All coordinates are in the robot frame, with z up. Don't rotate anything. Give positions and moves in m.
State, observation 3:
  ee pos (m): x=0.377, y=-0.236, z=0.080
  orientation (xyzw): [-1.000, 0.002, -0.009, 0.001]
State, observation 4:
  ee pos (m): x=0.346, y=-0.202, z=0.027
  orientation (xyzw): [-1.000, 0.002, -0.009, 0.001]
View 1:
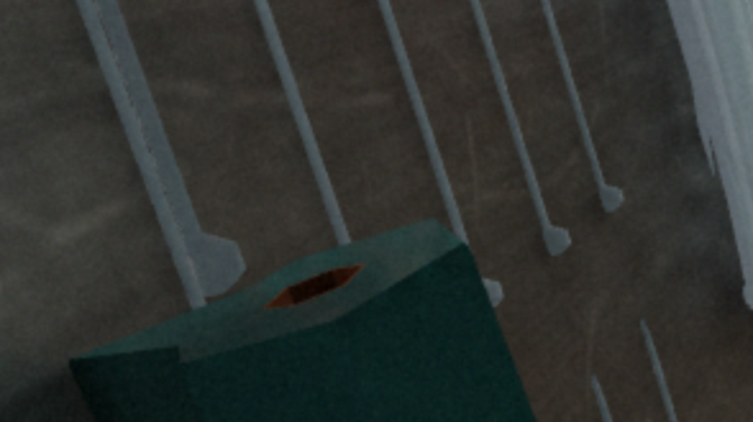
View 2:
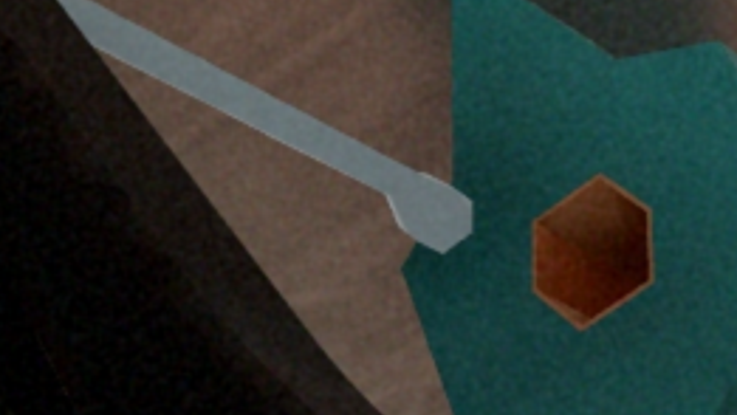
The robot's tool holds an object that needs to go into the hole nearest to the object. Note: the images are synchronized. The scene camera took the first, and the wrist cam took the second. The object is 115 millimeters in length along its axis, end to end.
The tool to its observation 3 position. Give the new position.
x=0.377, y=-0.236, z=0.080
